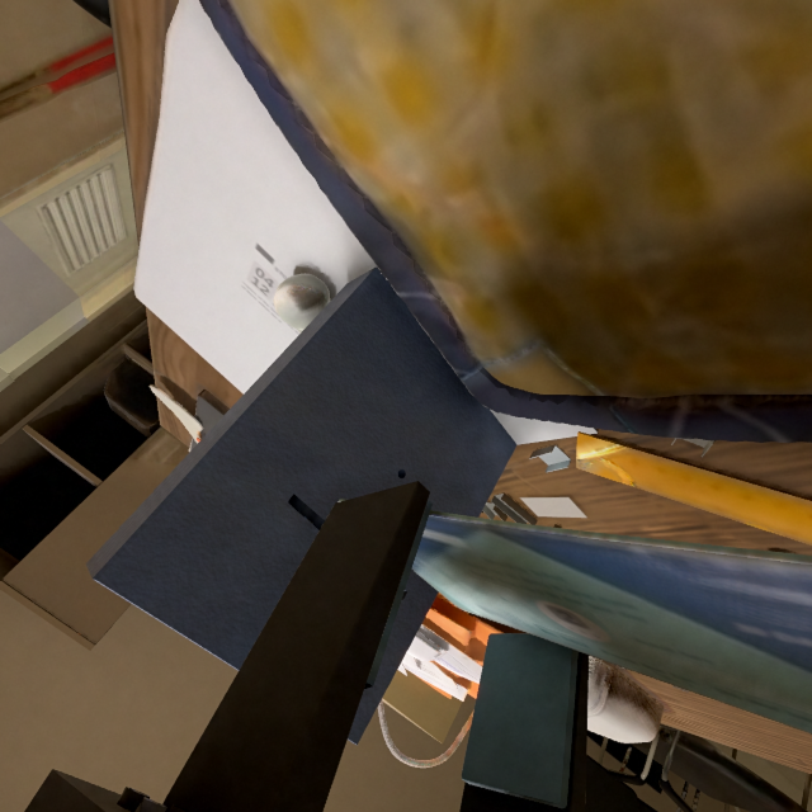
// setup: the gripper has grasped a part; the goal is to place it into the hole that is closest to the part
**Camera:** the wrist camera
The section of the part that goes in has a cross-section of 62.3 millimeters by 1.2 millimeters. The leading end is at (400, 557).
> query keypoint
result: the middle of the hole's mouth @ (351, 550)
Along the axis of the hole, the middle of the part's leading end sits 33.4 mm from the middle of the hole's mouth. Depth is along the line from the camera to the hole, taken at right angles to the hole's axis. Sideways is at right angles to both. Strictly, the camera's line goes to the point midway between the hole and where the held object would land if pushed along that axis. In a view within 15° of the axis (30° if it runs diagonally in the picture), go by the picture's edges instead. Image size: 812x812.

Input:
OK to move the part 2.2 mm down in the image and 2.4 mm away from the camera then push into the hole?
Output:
Yes. It's already straight, so go ahead.
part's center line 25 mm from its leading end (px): (451, 571)
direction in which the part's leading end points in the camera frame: [-0.58, 0.09, 0.81]
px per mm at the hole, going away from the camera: 2.3
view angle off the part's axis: 36°
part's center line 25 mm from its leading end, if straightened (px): (452, 572)
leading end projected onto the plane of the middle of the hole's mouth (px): (348, 543)
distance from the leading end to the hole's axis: 3.3 mm
